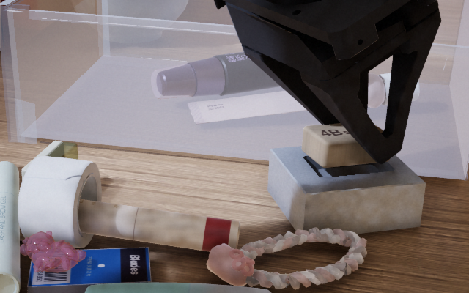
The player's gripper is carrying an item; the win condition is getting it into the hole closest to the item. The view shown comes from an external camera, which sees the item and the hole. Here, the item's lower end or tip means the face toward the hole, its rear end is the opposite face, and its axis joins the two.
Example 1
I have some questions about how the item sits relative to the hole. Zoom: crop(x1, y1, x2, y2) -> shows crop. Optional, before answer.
crop(230, 50, 400, 220)
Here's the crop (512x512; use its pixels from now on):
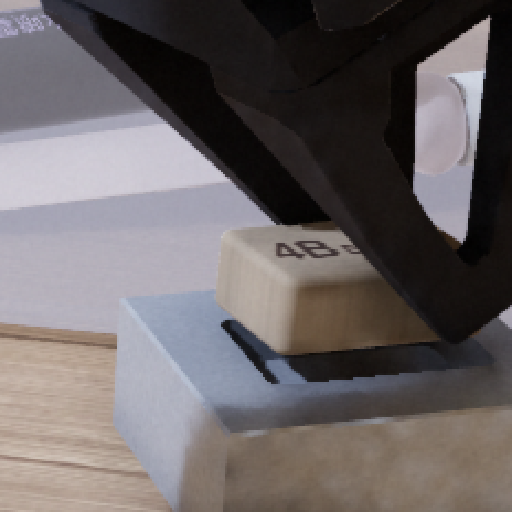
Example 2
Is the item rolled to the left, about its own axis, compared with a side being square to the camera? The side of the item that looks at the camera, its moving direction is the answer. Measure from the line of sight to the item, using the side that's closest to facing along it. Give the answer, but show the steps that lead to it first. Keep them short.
Across its lower end, its midline runs from [243, 331] to [447, 311]
Square to the camera, that would run from [230, 307] to [464, 335]
So it's rolled about 32° to the right
Final answer: no
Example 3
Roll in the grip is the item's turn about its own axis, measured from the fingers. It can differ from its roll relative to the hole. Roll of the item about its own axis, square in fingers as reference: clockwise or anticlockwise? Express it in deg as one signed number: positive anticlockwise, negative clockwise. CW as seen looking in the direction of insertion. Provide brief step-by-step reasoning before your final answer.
Across its lower end, its midline runs from [243, 331] to [447, 311]
Square in the fingers, that would run from [253, 338] to [435, 304]
So it's rolled about 10° clockwise
Final answer: -10
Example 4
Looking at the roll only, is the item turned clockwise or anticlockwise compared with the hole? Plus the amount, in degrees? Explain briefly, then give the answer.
Across its lower end, its midline runs from [243, 331] to [447, 311]
Matched to the hole, that would run from [237, 326] to [453, 316]
So it's rolled about 6° anticlockwise
Final answer: anticlockwise, 6°
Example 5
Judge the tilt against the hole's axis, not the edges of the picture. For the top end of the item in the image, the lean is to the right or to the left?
right
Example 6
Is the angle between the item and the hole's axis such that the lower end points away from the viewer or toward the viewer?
toward
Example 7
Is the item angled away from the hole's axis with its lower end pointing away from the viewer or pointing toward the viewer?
toward
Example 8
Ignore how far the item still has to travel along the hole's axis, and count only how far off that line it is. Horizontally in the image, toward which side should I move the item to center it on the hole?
The right.
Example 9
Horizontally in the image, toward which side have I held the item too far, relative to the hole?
The left.
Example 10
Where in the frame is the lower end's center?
[346, 321]
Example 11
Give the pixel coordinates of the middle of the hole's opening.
[356, 342]
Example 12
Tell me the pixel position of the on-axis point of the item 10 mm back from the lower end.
[353, 265]
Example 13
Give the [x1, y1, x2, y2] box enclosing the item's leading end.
[209, 285, 486, 360]
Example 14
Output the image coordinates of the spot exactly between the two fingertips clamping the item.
[426, 295]
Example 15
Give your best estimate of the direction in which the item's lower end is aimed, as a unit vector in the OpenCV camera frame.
[-0.07, 0.93, 0.36]
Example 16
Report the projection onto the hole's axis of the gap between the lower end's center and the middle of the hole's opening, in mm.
2.7 mm
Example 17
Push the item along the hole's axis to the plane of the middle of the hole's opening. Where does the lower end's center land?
[345, 335]
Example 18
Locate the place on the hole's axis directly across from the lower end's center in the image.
[358, 327]
